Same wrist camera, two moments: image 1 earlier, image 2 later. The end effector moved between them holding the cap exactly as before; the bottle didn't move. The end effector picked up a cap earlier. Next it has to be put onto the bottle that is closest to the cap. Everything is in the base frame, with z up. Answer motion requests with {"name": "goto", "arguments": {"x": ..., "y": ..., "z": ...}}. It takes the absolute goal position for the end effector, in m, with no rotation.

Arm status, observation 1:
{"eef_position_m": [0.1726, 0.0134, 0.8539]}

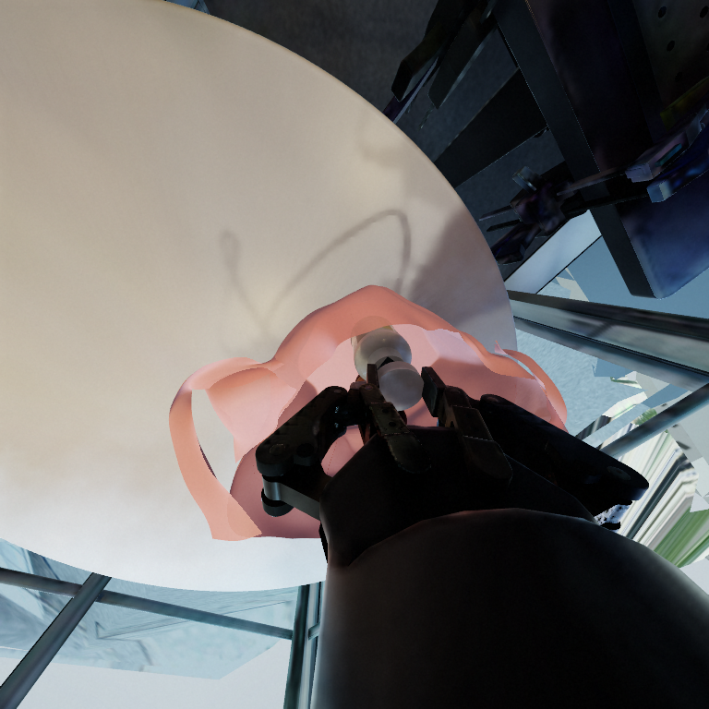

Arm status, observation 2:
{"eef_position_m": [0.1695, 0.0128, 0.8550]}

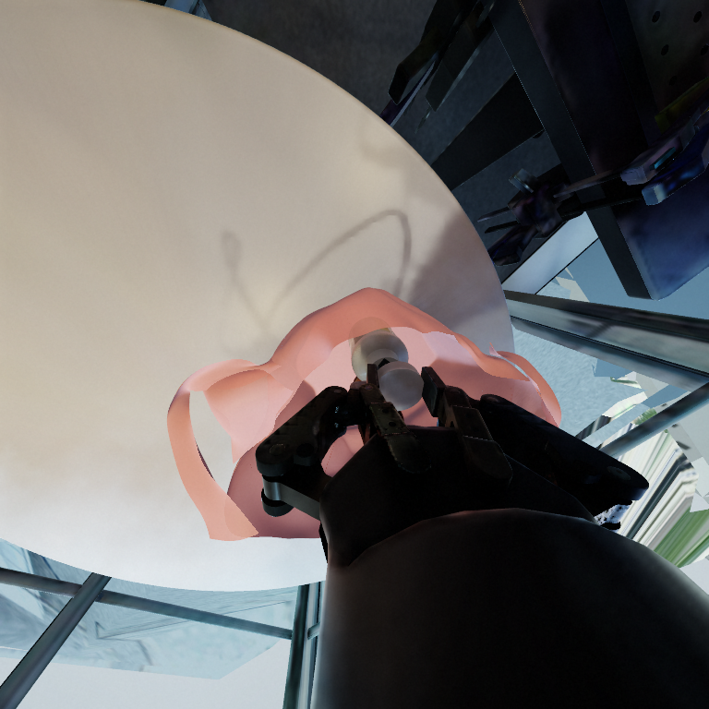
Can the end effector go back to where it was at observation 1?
{"name": "goto", "arguments": {"x": 0.1726, "y": 0.0134, "z": 0.8539}}
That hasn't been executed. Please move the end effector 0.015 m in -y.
{"name": "goto", "arguments": {"x": 0.1695, "y": -0.0022, "z": 0.8550}}
